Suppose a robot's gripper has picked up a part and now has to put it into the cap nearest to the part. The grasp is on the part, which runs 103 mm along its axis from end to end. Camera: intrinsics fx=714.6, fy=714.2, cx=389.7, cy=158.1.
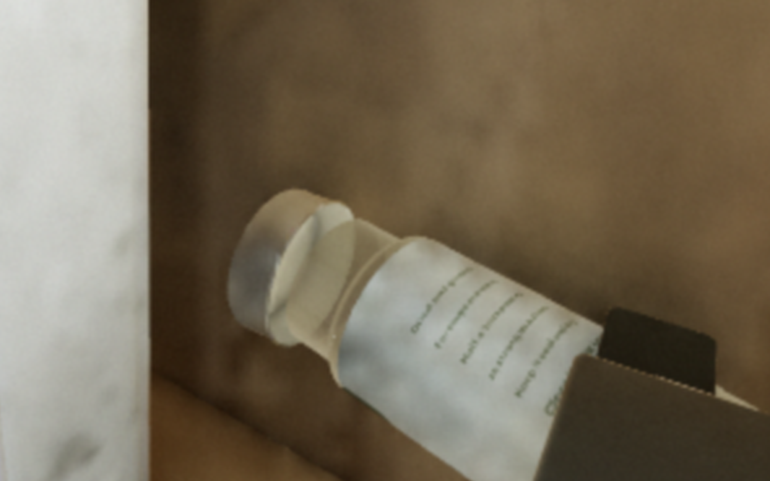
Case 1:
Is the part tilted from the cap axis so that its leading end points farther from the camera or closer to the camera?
Farther

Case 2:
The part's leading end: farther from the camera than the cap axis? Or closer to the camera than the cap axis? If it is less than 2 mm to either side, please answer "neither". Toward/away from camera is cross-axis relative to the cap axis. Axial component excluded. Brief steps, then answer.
Leading end at (335, 280), cap at (314, 273)
Gap along the axis ≈ 3.9 mm
Pushed straight in, it lands at (323, 275)
Its miss has a component of 8.8 px farther from the camera
Scale that way ≈ 1.66 px/mm
Offset = 8.8 / 1.66 = 5.3 mm
Answer: Farther

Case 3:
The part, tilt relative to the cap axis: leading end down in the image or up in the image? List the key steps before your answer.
Leading end at (335, 280)
50 mm back along its center line: (493, 376)
If it were straight, that would be at (509, 354)
The difference has a component of 25.9 px down in the image
At about 4.34 px/mm, that's 25.9 / 4.34 = 6.0 mm
Its tail end leans asin(6.0 / 50) = 7° that way, so its leading end points up in the image
Answer: Up

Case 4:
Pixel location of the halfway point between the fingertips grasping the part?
(634, 411)

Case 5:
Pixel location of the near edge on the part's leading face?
(300, 264)

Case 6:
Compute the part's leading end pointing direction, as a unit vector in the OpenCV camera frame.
[-0.77, -0.35, 0.53]
